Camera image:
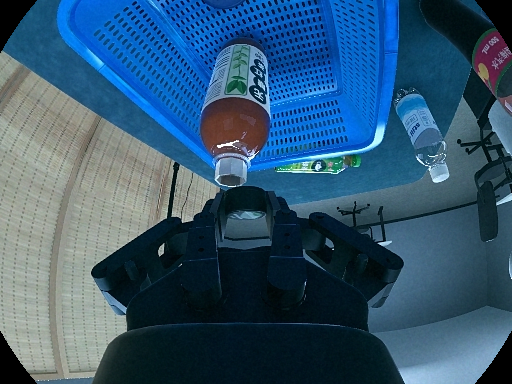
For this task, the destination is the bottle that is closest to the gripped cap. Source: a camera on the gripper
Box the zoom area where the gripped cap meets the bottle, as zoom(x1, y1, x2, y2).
zoom(170, 140, 290, 260)
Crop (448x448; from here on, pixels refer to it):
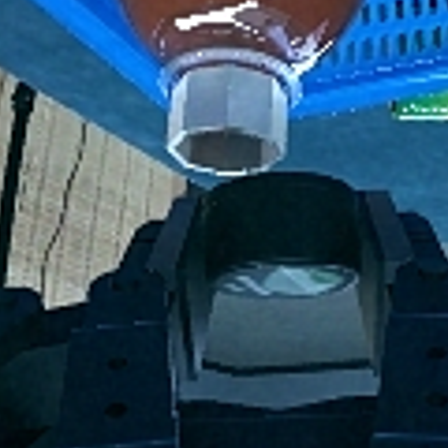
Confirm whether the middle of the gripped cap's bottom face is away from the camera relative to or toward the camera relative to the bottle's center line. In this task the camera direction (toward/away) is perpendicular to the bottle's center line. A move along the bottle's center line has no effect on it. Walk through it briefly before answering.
Leading end at (280, 200), bottle at (225, 152)
Gap along the axis ≈ 12.9 mm
Pushed straight on, it lands at (282, 141)
Its miss has a component of 13.8 px toward the camera
Scale that way ≈ 2.06 px/mm
Offset = 13.8 / 2.06 = 6.7 mm
Answer: toward
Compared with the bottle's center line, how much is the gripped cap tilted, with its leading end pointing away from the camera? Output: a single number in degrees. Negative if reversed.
0
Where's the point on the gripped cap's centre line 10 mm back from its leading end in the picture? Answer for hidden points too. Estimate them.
(282, 248)
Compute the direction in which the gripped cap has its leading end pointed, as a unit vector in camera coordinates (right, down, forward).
[-0.05, -0.93, 0.36]
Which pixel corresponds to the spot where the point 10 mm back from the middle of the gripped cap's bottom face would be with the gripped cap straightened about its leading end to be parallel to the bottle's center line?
(278, 248)
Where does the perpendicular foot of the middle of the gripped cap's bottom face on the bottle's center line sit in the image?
(221, 209)
